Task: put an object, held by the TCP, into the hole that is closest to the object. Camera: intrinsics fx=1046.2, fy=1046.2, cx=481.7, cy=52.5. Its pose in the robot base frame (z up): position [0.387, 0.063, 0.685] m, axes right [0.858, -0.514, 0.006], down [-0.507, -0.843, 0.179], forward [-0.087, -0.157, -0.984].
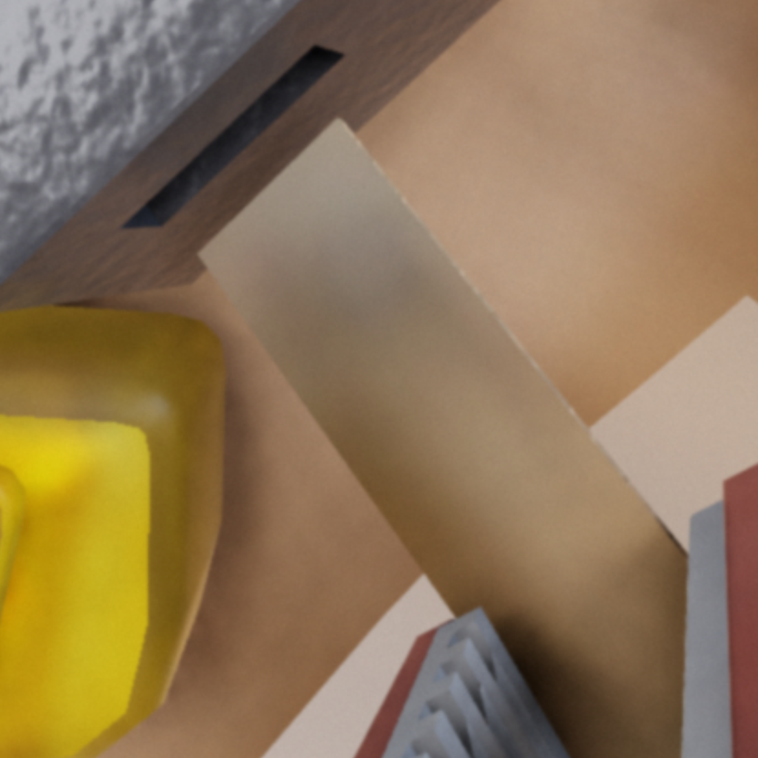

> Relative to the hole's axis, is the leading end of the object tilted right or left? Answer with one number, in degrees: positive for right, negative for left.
-1

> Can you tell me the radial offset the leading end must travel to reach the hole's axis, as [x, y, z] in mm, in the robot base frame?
[1.0, 1.6, 3.1]

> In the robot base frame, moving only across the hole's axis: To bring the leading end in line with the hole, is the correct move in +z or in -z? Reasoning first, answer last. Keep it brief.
Move right ≈ 0.0 mm, along [0.94, 0.04, -0.33]
Move away from the camera ≈ -3.6 mm, along [-0.27, -0.45, -0.85]
z: 0.0 × -0.33 + -3.6 × -0.85 = 3.1 mm
Final answer: +z

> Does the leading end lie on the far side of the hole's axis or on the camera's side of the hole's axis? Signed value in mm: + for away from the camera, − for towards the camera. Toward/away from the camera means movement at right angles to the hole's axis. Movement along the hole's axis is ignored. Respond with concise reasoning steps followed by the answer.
Leading end at (268, 187), hole at (234, 140)
Gap along the axis ≈ 4.1 mm
Pushed straight in, it lands at (243, 151)
Its miss has a component of 14.7 px away from the camera
Scale that way ≈ 4.03 px/mm
Offset = 14.7 / 4.03 = 3.6 mm
Final answer: 3.6

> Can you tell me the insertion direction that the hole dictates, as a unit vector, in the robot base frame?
[-0.18, 0.89, -0.42]

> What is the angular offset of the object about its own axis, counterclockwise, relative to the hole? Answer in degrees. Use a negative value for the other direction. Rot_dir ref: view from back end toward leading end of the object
2
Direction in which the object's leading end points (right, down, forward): [-0.63, -0.73, 0.28]
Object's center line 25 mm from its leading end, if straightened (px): (440, 423)
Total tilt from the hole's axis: 1 degree
